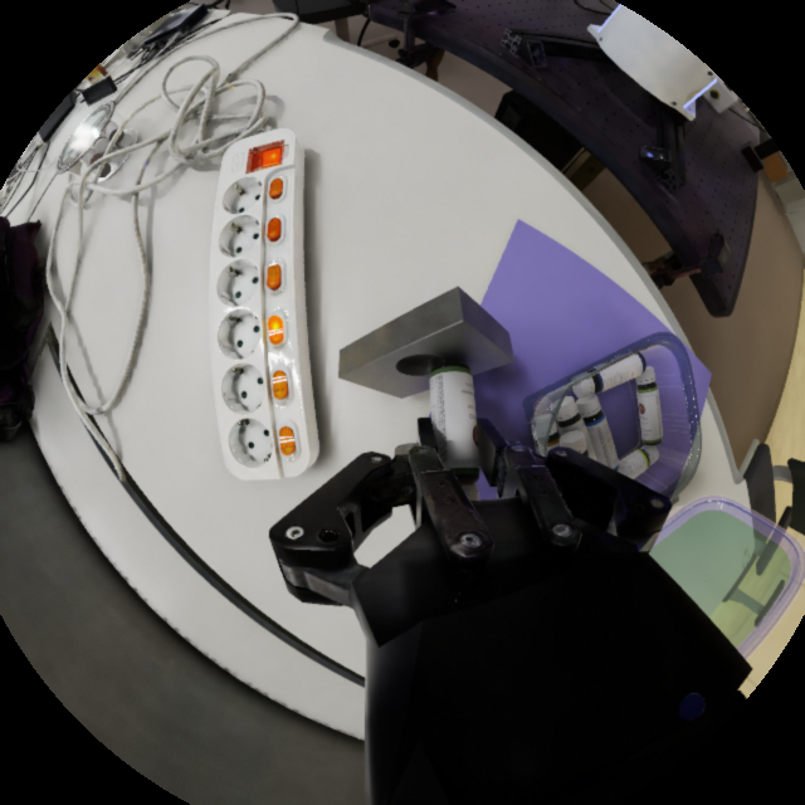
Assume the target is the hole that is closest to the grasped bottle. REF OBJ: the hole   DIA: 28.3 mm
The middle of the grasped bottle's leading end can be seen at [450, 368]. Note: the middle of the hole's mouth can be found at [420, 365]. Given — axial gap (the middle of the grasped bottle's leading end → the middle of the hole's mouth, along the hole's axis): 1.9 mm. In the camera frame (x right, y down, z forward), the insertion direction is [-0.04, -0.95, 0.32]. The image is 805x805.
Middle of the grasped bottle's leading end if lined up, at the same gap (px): [421, 368]
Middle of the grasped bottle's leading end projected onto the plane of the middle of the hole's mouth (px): [449, 365]
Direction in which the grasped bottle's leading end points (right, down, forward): [-0.02, -0.95, 0.31]

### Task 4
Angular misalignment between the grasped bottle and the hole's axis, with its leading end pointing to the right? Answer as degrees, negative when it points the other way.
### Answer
1
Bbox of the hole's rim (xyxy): [395, 354, 445, 375]

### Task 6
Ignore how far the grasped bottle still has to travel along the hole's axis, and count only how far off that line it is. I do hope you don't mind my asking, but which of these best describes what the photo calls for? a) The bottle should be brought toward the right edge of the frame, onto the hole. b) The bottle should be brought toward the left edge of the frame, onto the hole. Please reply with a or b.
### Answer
b

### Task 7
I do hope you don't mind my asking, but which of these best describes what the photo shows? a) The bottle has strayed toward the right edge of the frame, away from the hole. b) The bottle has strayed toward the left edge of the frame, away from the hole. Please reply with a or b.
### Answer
a
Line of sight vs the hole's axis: 65°
